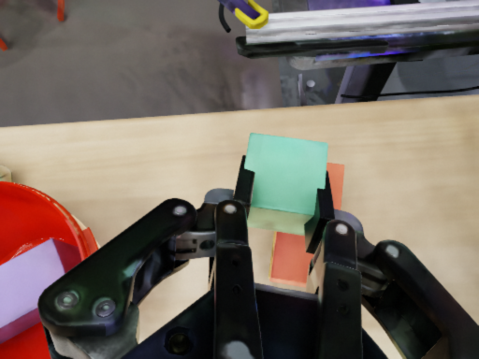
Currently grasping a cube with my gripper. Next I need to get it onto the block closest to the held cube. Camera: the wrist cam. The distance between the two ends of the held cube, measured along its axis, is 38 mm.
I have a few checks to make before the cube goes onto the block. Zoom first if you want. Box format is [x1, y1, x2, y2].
[170, 50, 460, 340]
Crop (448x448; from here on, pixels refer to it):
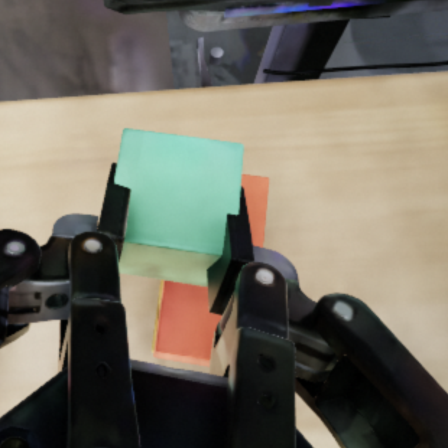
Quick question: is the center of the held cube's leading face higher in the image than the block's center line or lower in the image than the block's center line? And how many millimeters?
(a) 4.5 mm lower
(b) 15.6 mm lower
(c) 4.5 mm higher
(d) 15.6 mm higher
c
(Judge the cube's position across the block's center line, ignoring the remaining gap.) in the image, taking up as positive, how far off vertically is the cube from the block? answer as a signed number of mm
+4.5 mm
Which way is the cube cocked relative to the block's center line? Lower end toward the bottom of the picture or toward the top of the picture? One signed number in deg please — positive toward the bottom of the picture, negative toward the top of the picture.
1
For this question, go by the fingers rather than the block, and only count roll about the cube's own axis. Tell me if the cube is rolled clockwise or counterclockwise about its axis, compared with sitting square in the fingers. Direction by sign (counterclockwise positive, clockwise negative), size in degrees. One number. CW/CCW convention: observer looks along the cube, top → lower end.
1
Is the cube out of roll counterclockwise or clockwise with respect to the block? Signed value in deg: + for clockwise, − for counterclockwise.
-1
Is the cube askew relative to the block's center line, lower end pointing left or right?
Left
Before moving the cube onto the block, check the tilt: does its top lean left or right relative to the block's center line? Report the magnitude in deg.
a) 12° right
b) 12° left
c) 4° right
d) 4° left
c
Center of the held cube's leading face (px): [162, 230]
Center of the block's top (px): [215, 259]
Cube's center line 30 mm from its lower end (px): [173, 200]
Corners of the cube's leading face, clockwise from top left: [118, 177], [218, 192], [210, 288], [103, 271]
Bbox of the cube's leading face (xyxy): [103, 177, 218, 288]
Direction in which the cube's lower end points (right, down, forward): [-0.01, 0.36, 0.93]
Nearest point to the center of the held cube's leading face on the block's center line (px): [225, 242]
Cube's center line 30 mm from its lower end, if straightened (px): [166, 202]
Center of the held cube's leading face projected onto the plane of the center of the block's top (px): [159, 249]
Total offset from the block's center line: 22.2 mm
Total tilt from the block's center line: 4°
